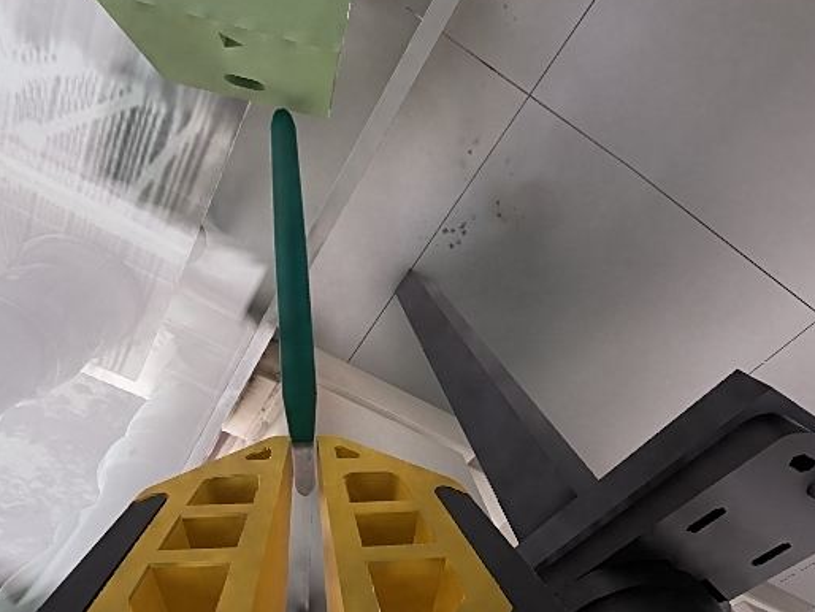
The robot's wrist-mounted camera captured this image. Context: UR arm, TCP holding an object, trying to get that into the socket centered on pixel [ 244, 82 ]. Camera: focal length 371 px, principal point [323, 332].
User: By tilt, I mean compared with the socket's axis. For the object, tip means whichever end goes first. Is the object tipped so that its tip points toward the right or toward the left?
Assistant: Its tip points toward the left.
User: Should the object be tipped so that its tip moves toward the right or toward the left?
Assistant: Its tip should move toward the right.
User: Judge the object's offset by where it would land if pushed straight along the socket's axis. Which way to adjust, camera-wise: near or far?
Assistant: Near.
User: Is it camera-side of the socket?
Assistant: No.
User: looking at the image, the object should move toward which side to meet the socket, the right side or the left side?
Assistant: the left side
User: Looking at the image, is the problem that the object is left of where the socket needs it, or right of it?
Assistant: It's right of it.
